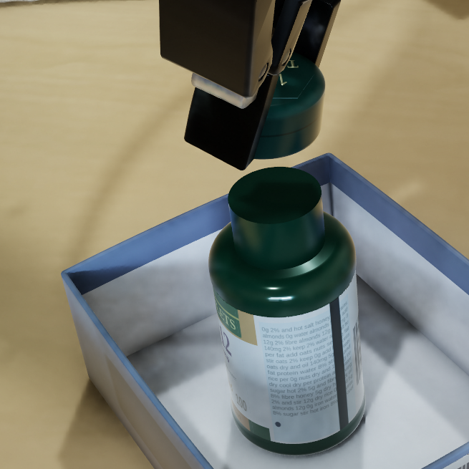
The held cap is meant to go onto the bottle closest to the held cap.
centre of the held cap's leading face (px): x=259, y=123
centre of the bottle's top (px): x=274, y=194
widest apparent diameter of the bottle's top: 94 px
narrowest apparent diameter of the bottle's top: 57 px
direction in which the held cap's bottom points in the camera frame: [-0.02, 0.77, 0.64]
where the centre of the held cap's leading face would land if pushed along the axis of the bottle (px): x=267, y=189
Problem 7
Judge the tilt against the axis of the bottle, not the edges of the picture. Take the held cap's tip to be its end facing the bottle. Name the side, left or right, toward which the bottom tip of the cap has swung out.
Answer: left
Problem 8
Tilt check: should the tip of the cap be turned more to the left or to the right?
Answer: right
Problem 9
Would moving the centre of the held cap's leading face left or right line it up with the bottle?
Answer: right
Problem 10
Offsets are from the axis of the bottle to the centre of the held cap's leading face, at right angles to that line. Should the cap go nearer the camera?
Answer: Yes
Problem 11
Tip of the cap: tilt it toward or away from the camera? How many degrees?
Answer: Toward, 2°
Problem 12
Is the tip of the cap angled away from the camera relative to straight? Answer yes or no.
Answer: yes
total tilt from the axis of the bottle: 8 deg
